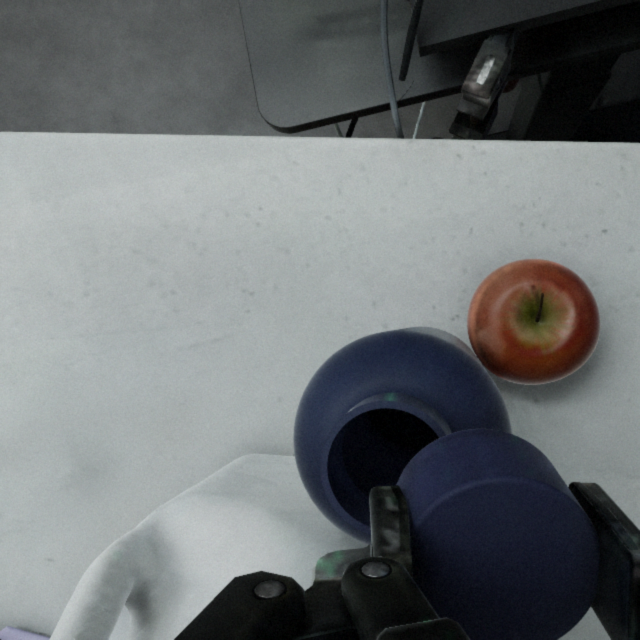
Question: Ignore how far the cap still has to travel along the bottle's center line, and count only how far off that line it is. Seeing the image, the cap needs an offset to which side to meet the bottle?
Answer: The left
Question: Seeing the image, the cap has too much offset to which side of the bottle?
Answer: The right
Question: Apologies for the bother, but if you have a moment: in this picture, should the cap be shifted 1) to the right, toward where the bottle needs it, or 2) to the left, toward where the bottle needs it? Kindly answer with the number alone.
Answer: 2
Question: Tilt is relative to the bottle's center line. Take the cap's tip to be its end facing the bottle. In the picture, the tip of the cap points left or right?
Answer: left
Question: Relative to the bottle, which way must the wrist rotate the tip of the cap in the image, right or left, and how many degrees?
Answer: Right, 8 degrees
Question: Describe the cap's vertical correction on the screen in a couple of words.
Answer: Move it up
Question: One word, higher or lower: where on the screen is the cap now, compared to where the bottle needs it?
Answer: lower
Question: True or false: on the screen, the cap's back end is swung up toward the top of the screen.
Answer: False
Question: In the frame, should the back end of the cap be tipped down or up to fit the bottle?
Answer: up
